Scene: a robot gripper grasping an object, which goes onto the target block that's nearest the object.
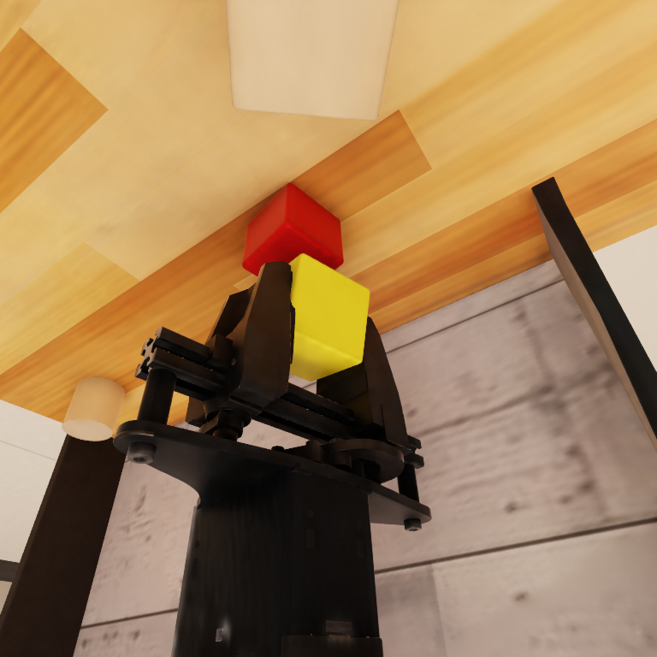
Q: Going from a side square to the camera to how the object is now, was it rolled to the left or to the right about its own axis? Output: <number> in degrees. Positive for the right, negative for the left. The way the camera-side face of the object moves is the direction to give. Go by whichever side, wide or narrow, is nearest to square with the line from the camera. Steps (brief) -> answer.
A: Across its leading end, its midline runs from [278, 268] to [346, 303]
Square to the camera, that would run from [273, 279] to [354, 294]
So it's rolled about 30° to the right
=> 30
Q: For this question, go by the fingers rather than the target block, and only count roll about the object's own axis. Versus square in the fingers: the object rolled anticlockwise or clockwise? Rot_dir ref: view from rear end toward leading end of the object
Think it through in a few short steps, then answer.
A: Across its leading end, its midline runs from [278, 268] to [346, 303]
Square in the fingers, that would run from [281, 267] to [343, 304]
So it's rolled about 6° anticlockwise
=> Anticlockwise
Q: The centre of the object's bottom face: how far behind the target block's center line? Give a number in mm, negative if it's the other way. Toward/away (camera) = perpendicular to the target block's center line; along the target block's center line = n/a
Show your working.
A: Leading end at [313, 286], target block at [292, 266]
Gap along the axis ≈ 17.4 mm
Pushed straight on, it lands at [313, 255]
Its miss has a component of 11.3 px toward the viewer
Scale that way ≈ 1.94 px/mm
Offset = 11.3 / 1.94 = 5.8 mm
=> -5.8
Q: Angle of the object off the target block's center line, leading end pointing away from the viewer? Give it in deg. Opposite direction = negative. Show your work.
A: Leading end at [313, 286]
20 mm back along its center line: [305, 335]
If it were straight, that would be at [315, 329]
The difference has a component of 8.2 px away from the viewer
At about 1.88 px/mm, that's 8.2 / 1.88 = 4.4 mm
Its rear end leans asin(4.4 / 20) = 13° that way, so its leading end points toward the viewer
=> -13
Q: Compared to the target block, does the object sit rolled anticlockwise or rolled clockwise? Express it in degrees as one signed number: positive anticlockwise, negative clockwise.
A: 6
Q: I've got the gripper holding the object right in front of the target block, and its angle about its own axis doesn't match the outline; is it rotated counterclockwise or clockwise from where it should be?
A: It's rotated 6° counterclockwise from where it should be.
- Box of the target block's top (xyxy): [240, 222, 345, 302]
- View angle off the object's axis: 58°
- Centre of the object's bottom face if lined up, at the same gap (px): [292, 297]
